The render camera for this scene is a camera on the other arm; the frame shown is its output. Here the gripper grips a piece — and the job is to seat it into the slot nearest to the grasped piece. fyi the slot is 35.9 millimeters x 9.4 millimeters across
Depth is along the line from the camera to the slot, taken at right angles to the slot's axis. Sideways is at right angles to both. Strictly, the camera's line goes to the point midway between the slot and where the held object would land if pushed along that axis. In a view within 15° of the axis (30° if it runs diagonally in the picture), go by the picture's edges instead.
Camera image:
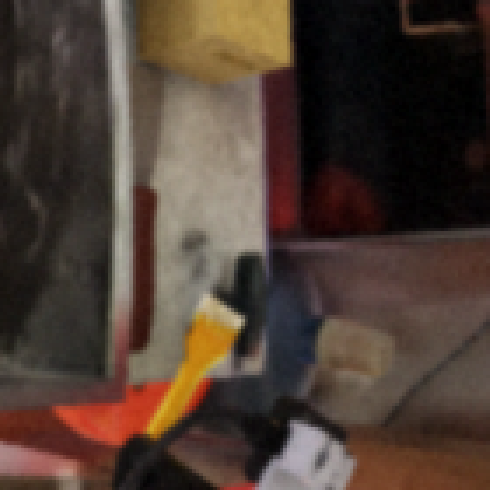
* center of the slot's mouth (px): x=237, y=60
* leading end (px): x=225, y=305
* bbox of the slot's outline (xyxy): [212, 51, 261, 70]
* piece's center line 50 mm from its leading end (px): x=180, y=393
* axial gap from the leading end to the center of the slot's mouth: 129.0 mm
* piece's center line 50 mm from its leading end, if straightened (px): x=211, y=404
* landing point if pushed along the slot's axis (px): x=237, y=59
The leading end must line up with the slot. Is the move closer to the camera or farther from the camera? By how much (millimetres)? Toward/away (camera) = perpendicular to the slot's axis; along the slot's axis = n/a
Can't tell exactly from this view: probably between 6.0 mm closer and 19.0 mm farther. A closer look or another angle would help.
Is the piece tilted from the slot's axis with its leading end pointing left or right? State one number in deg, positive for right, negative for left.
21
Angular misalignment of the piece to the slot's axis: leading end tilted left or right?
right
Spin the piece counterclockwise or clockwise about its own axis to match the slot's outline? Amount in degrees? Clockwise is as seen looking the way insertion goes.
Unclear from this view: somewhere between 20 degrees clockwise and 9 degrees counterclockwise. I'd look again from closer, or from another side.
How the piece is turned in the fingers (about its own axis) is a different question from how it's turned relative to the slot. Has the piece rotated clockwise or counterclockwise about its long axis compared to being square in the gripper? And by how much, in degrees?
Hard to tell from this view: somewhere between 7 degrees clockwise and 22 degrees counterclockwise. A closer look or another angle would help.
